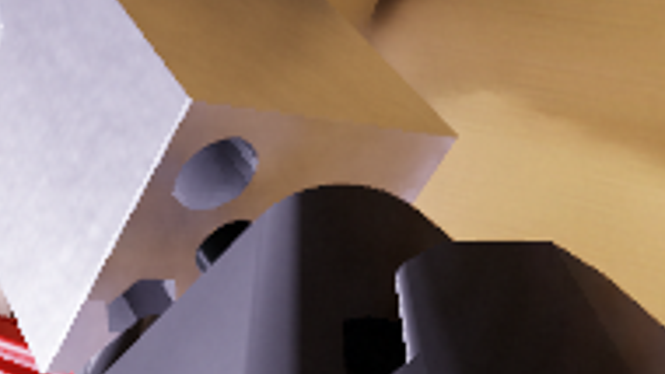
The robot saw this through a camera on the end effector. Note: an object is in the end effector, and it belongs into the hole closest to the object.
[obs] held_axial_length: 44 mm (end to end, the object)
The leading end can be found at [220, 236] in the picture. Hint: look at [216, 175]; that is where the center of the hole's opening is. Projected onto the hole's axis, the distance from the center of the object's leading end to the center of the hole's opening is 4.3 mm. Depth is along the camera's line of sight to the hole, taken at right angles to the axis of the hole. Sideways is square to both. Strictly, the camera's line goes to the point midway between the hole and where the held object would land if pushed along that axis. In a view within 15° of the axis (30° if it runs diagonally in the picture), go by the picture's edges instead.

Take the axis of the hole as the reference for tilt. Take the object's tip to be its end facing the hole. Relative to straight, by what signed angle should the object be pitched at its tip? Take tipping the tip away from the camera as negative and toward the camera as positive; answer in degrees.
-7°
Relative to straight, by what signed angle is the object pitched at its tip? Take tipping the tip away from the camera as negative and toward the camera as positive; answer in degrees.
+7°
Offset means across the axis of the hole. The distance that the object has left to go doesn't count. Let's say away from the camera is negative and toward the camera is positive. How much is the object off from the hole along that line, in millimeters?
-6.5 mm
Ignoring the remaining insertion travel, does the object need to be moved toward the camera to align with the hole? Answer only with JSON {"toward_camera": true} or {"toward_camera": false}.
{"toward_camera": true}
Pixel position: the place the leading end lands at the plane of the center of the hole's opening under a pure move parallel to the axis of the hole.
[207, 216]
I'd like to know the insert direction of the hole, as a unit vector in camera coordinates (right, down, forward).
[-0.42, -0.59, 0.69]
